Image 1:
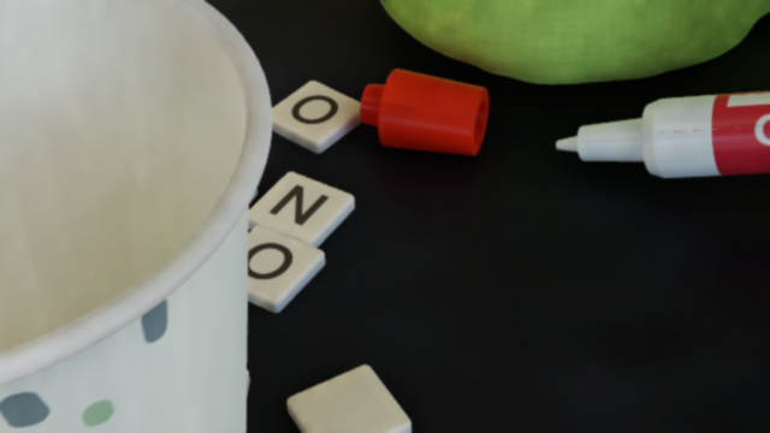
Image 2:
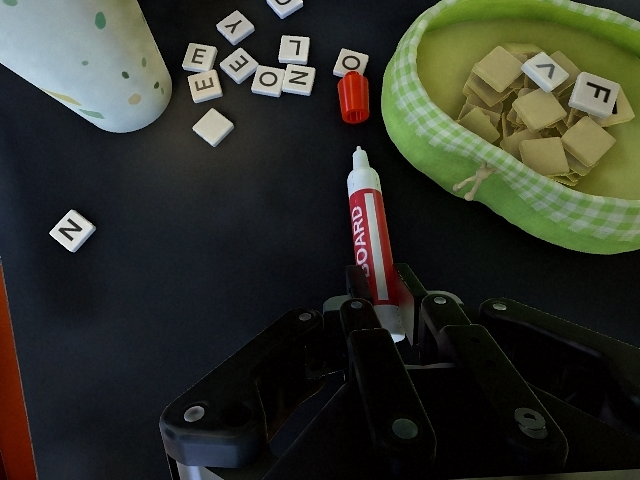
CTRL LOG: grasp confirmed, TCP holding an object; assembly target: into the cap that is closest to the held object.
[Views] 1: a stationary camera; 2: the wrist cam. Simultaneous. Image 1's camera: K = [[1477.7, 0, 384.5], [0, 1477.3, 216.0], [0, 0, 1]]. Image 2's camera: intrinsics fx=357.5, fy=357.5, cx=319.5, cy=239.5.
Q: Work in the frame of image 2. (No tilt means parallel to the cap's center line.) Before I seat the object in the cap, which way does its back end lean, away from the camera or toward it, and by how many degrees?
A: Toward the camera, by 16 degrees.
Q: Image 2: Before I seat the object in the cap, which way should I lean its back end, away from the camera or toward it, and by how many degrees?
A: Away from the camera, by 16 degrees.
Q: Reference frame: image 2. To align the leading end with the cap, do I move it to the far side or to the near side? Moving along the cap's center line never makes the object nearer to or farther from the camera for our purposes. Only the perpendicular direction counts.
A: Near side
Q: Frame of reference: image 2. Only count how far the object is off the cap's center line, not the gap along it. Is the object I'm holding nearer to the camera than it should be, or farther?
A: It's farther than it should be.
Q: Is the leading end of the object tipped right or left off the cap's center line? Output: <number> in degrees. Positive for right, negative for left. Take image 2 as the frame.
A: -2
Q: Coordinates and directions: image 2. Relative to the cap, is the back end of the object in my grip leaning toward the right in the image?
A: Yes
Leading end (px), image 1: (556, 145)
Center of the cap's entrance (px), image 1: (480, 121)
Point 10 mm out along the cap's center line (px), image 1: (522, 128)
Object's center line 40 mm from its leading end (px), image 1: (729, 134)
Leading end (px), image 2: (358, 146)
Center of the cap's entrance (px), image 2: (355, 116)
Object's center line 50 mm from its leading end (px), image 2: (368, 216)
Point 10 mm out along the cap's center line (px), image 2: (357, 131)
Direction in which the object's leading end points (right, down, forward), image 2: [-0.05, -0.87, 0.49]
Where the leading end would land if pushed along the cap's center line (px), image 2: (356, 119)
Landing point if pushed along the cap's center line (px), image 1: (480, 132)
